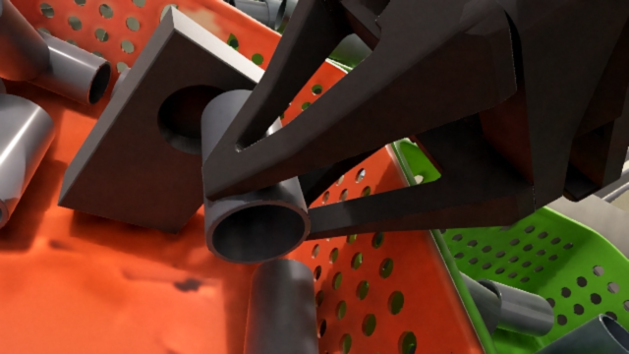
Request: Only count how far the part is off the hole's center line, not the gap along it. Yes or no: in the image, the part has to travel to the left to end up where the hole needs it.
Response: Yes
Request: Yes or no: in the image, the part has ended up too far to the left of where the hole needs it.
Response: No
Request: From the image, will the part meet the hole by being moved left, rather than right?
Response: Yes
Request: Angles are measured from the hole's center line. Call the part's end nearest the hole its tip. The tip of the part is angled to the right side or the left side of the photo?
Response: It is angled to the right side.
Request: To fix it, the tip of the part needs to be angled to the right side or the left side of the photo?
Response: It needs to be angled to the left side.
